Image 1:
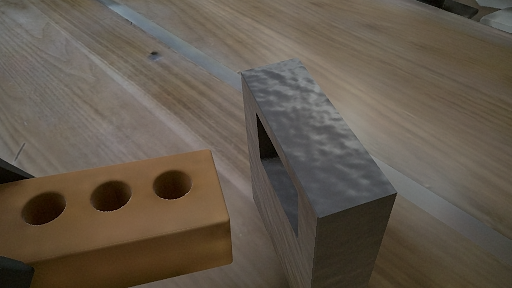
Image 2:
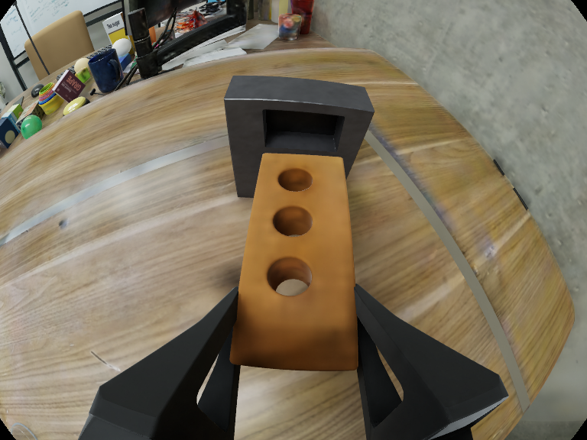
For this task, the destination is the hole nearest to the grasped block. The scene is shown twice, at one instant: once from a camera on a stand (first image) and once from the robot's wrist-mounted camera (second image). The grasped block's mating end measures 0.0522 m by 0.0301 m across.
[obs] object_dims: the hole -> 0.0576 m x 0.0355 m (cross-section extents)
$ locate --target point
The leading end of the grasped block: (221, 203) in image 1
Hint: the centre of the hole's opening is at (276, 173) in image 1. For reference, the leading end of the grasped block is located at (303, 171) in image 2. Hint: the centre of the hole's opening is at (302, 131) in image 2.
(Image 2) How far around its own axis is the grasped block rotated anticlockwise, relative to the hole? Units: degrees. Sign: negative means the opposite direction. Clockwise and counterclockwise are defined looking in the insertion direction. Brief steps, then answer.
Across its leading end, its midline runs from (264, 169) to (341, 173)
Matched to the hole, that would run from (264, 166) to (341, 175)
So it's rolled about 5° anticlockwise
Answer: 5

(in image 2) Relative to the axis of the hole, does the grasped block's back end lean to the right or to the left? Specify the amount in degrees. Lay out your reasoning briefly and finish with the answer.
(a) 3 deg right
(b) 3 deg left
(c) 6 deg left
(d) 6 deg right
Leading end at (303, 171)
50 mm back along its center line: (300, 236)
If it were straight, that would be at (305, 240)
The difference has a component of 5.0 px to the left
At about 1.83 px/mm, that's 5.0 / 1.83 = 2.7 mm
Its back end leans asin(2.7 / 50) = 3° that way, so its leading end points to the right
Answer: b

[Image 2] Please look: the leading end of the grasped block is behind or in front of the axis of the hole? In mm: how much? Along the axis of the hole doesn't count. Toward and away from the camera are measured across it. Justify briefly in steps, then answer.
Image 2: leading end at (303, 171), hole at (302, 131)
Image 1: leading end at (221, 203), hole at (276, 173)
Let g be the gap along the axis, d the offset away from image 2's camera, and s the offset to the right in image 2
s ≈ -0.7 mm
In image 2 it looks 25.9 mm out along the axis: 0.65 g + 0.76 d = 25.9
In image 1 it looks 30.2 mm out along the axis: 0.98 g + 0.15 d - 0.16 s = 30.2
Solving: g = 29.3 mm, d = 9.0 mm
Answer: Behind, 9.0 mm

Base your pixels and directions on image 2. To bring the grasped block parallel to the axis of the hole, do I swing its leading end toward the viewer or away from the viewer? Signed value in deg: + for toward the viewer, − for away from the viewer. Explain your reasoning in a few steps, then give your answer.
Leading end at (303, 171)
50 mm back along its center line: (300, 236)
If it were straight, that would be at (305, 240)
The difference has a component of 3.6 px toward the viewer
At about 0.77 px/mm, that's 3.6 / 0.77 = 4.7 mm
Its back end leans asin(4.7 / 50) = 5° that way, so its leading end points away from the viewer
Answer: 5
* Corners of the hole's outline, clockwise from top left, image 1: (255, 111), (299, 196), (298, 240), (259, 157)
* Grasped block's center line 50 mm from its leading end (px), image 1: (117, 223)
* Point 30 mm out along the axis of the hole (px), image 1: (218, 191)
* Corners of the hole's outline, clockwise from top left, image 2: (262, 109), (348, 116), (336, 152), (262, 147)
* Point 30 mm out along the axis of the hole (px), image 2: (304, 162)
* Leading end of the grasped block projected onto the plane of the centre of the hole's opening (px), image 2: (302, 141)
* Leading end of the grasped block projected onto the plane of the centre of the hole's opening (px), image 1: (277, 186)

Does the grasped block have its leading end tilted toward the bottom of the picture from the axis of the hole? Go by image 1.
Yes

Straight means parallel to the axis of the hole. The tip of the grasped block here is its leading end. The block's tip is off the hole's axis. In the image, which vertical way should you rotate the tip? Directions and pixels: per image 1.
Up

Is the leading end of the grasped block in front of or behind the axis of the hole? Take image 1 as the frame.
Behind

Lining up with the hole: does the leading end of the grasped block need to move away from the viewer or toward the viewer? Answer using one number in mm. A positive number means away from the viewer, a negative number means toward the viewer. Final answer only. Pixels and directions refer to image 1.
-6.7
